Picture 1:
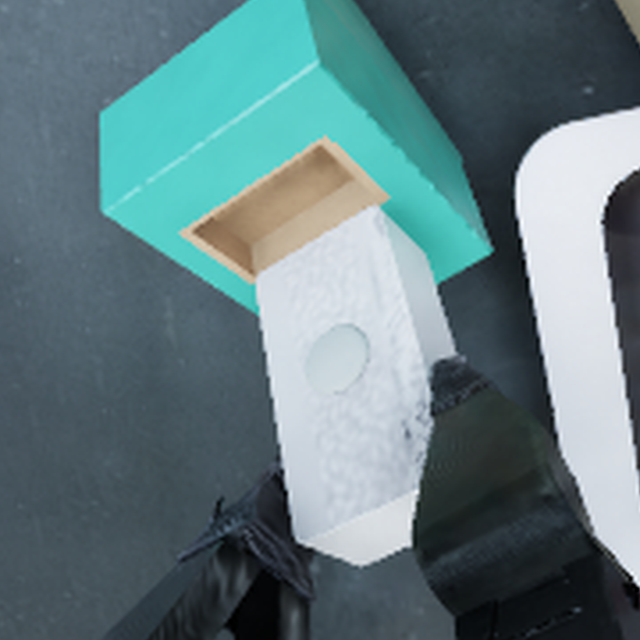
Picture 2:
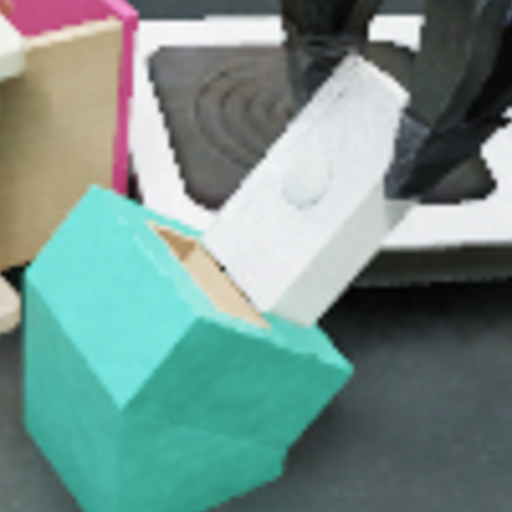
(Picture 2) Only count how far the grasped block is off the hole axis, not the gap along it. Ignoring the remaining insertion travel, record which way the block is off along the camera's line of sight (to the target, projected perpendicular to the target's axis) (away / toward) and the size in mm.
Away, 16.3 mm
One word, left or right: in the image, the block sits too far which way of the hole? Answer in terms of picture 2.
right
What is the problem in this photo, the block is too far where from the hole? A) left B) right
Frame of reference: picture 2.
B
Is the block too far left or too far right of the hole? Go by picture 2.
right
